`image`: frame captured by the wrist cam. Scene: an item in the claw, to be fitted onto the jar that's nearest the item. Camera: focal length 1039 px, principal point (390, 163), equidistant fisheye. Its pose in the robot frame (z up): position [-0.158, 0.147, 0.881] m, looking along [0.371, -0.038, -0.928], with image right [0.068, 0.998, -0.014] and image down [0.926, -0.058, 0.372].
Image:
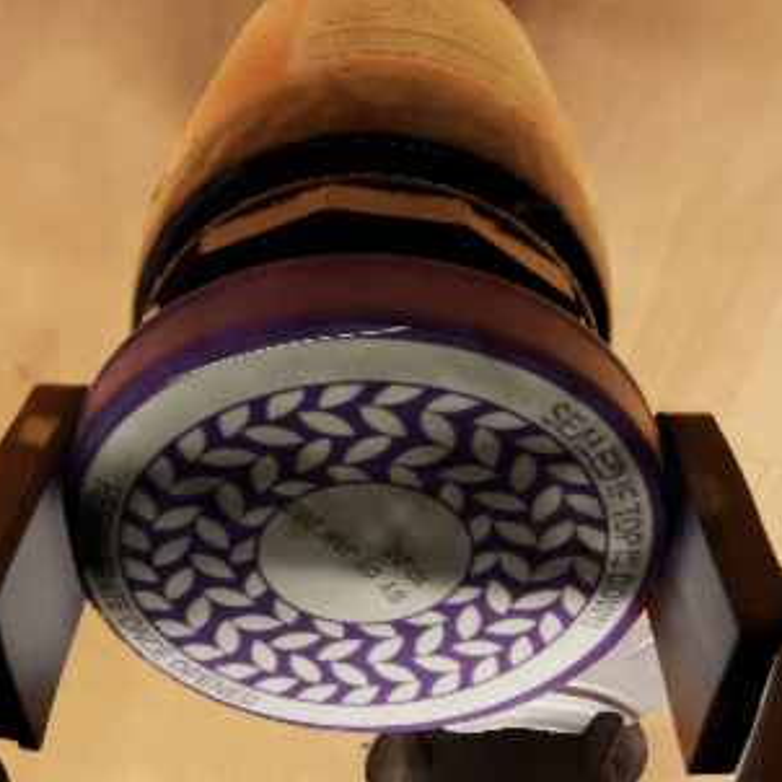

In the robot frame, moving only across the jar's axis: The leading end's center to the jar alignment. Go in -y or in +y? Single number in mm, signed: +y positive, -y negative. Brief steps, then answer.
Move right ≈ -0.5 mm, along [0.12, 0.99, 0.00]
Move away from the camera ≈ -0.8 mm, along [0.99, -0.12, 0.00]
y: -0.5 × 0.99 + -0.8 × -0.12 = -0.4 mm
Answer: -0.4

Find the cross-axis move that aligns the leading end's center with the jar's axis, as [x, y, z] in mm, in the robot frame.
[-0.9, -0.4, 0.0]

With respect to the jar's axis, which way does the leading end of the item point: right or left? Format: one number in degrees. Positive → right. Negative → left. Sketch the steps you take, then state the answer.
Leading end at (366, 504)
10 mm back along its center line: (364, 569)
If it were straight, that would be at (363, 565)
The difference has a component of 1.1 px right
At about 9.5 px/mm, that's 1.1 / 9.5 = 0.1 mm
Its back end leans asin(0.1 / 10) = 1° that way, so its leading end points left
Answer: -1

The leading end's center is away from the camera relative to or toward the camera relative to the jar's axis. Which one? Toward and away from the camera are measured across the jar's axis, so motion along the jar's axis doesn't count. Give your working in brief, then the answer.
Leading end at (366, 504), jar at (366, 429)
Gap along the axis ≈ 13.2 mm
Pushed straight on, it lands at (370, 435)
Its miss has a component of 5.4 px away from the camera
Scale that way ≈ 6.43 px/mm
Offset = 5.4 / 6.43 = 0.8 mm
Answer: away

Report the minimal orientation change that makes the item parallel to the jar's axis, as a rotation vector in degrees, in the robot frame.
[0, -4, 0]

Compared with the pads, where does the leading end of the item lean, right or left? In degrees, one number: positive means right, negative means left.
0

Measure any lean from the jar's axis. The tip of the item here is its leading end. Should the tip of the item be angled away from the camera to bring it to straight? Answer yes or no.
yes

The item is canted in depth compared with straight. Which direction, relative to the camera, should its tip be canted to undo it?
Away from the camera
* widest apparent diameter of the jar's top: 480 px
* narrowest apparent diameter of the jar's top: 386 px
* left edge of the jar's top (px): (126, 411)
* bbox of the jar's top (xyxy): [129, 210, 606, 597]
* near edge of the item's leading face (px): (381, 250)
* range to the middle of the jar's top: 12.9 cm
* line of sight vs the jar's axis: 37°
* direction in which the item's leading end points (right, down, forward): [0.01, -0.43, 0.90]
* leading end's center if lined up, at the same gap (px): (362, 498)
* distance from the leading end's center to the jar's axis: 1.0 mm
